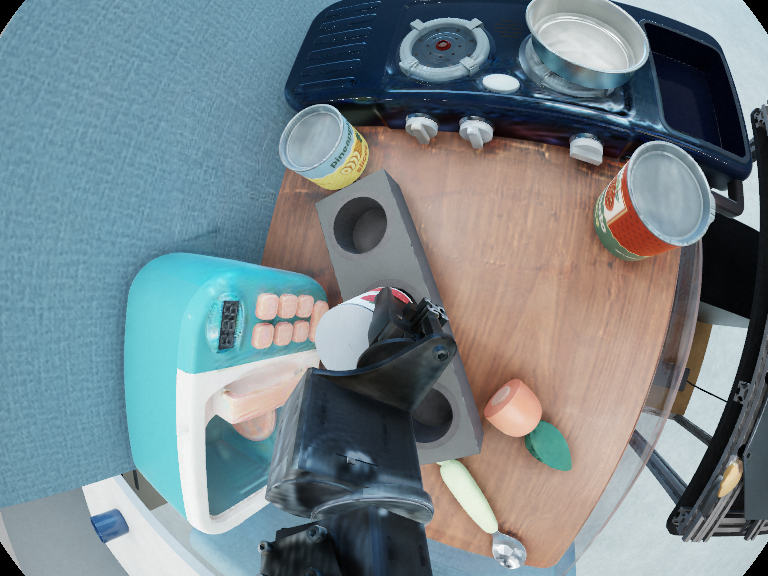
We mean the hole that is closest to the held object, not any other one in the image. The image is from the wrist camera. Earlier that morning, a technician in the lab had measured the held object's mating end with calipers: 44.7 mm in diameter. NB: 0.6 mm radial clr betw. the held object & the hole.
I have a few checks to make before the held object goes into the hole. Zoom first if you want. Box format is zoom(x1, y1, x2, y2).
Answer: zoom(330, 240, 450, 360)
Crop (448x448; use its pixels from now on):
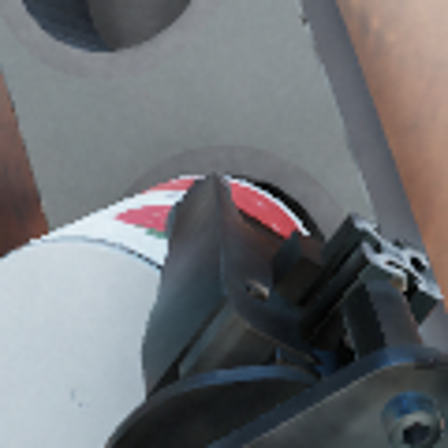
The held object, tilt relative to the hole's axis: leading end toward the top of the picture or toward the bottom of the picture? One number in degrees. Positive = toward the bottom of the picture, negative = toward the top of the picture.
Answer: -11.6
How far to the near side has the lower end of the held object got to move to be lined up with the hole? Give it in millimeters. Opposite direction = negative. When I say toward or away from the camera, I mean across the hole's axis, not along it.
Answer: -2
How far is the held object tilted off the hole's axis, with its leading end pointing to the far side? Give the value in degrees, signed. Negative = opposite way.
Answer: 0.1
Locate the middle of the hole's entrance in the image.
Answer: [222, 291]
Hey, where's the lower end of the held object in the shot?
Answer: [212, 292]
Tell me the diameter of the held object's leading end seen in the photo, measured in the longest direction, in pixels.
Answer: 237
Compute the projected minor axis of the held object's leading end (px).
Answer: 217
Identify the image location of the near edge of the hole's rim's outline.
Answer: [336, 275]
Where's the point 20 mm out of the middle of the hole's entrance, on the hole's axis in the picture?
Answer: [185, 297]
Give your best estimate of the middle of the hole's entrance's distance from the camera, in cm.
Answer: 23.0 cm
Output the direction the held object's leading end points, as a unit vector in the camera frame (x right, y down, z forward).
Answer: [0.32, -0.16, 0.94]
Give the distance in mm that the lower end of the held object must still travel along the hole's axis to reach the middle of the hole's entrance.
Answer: 11 mm
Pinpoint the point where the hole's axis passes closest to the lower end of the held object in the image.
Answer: [202, 294]
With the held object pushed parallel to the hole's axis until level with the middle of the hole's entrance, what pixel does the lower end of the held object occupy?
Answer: [232, 289]
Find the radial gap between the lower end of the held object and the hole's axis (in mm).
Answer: 2
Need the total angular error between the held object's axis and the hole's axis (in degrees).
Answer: 11.6
